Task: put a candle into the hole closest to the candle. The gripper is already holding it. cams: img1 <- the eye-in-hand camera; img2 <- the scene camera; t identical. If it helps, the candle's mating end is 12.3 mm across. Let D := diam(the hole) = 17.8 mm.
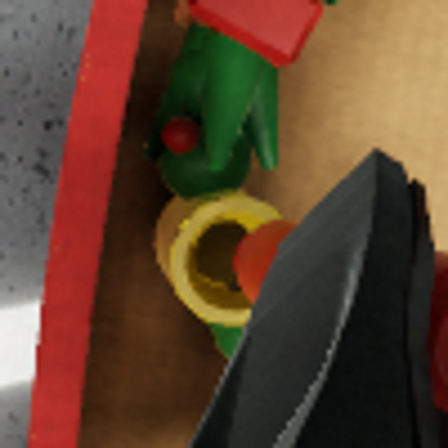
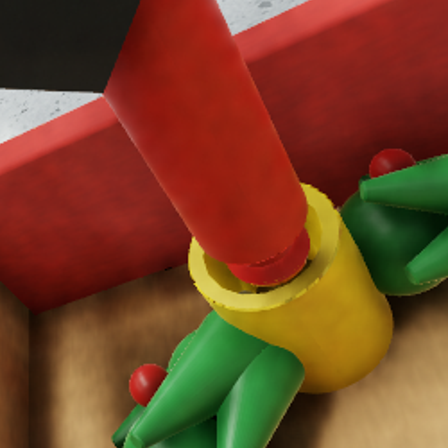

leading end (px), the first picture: [264, 259]
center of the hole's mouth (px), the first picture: [235, 261]
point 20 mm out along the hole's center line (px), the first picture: [259, 282]
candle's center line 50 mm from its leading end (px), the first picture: [373, 300]
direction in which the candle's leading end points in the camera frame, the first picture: [-0.45, -0.12, 0.88]
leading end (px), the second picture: [270, 254]
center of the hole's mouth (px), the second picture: [260, 241]
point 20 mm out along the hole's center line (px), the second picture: [207, 163]
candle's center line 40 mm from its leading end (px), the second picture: [171, 73]
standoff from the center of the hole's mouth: 2.4 mm
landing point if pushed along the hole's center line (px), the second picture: [276, 263]
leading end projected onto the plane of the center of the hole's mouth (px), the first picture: [261, 257]
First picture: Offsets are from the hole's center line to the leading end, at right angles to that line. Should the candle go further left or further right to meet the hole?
left
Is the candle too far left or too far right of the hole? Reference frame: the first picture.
right
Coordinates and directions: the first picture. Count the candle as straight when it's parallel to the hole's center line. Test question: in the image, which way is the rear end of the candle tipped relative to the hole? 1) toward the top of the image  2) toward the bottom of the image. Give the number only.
1
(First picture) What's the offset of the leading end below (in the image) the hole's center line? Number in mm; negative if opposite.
-0.4
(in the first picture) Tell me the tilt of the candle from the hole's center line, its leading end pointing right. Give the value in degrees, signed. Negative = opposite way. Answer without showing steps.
-3
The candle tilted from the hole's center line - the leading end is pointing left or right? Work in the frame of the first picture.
left
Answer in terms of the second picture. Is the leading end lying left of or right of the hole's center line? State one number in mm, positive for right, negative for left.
0.1
